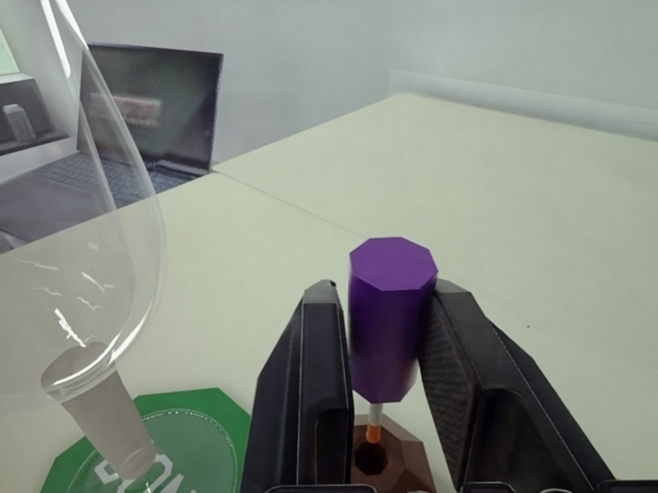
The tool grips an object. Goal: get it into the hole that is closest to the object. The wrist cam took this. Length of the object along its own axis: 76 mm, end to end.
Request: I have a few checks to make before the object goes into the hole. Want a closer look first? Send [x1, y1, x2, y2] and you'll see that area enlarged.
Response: [320, 353, 460, 493]
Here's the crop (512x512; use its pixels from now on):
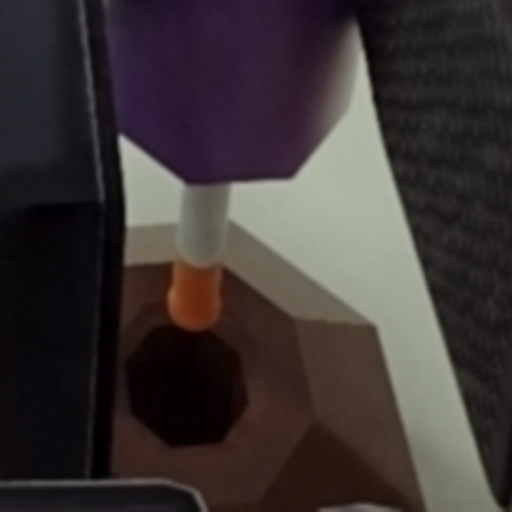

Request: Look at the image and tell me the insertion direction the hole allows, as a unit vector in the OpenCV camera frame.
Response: [0.01, 0.81, 0.59]

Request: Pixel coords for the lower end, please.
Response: (192, 315)

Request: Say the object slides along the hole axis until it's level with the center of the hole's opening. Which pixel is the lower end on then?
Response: (188, 354)

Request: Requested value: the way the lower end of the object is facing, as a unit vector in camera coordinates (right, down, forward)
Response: [0.01, 0.80, 0.60]

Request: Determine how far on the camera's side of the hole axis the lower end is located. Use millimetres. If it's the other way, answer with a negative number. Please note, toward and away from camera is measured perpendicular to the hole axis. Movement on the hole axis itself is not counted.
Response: -1.9

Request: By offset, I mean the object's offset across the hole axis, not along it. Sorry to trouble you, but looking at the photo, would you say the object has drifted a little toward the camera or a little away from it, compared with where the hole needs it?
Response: away

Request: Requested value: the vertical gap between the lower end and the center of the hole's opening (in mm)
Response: 7.1 mm

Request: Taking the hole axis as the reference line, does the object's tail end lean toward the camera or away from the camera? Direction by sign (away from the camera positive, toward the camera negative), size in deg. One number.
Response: -1

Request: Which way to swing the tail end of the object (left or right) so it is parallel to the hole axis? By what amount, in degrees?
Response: 0°

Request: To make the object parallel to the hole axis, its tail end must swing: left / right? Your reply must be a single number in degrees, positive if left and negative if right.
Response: 0

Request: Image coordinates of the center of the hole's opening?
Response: (186, 375)

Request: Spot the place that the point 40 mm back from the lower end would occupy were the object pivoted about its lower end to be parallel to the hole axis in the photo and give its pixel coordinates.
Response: (223, 36)
